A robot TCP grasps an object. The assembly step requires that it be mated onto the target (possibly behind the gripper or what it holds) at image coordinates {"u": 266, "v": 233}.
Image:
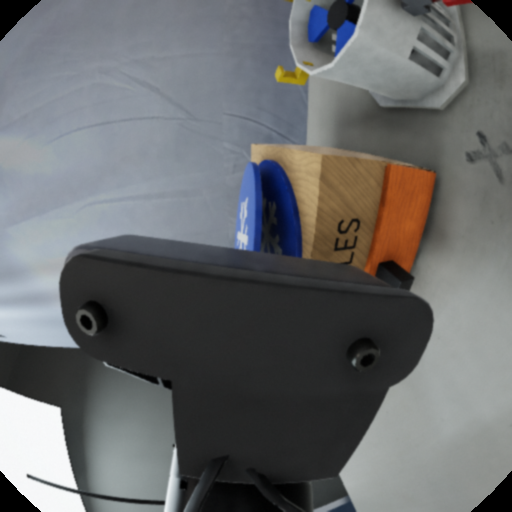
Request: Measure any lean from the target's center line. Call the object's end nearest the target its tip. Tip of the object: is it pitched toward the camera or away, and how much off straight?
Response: Toward, 3°
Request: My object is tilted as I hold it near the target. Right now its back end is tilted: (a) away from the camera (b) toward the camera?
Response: a
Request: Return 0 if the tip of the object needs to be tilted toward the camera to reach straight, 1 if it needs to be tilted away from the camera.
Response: 1
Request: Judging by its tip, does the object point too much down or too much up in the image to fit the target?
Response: down
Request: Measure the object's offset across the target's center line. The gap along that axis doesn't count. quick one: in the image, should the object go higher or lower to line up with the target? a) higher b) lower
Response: a
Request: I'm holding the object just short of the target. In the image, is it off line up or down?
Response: down
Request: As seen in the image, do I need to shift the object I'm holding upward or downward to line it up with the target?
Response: upward
